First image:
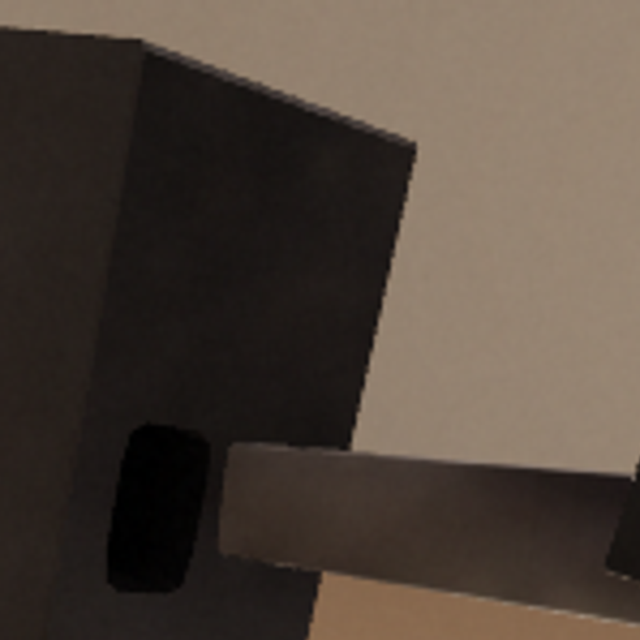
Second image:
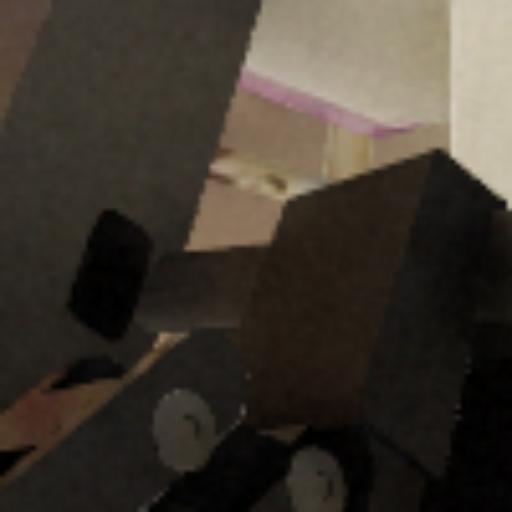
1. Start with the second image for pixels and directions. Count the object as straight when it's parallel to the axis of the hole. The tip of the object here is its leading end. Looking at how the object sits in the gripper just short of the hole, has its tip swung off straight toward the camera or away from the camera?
Its tip has swung 9° away from the camera.
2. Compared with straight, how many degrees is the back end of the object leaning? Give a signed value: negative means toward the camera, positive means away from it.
-9°
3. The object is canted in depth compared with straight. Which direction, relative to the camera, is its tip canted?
Away from the camera
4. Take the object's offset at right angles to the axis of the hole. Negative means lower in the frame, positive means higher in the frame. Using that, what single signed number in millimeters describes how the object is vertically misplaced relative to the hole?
-2.6 mm
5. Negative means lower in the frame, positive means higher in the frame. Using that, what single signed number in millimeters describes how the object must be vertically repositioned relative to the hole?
+2.6 mm
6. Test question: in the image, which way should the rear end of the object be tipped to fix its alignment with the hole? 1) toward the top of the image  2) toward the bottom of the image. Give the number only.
1
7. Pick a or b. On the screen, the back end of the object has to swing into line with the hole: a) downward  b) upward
b
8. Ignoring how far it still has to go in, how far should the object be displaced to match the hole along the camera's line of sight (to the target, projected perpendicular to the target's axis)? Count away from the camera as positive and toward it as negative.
+1.5 mm
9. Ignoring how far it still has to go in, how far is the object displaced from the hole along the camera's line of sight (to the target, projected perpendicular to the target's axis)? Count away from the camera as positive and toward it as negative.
-1.5 mm
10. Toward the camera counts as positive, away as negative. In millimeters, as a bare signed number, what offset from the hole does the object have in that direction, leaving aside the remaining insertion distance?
1.5
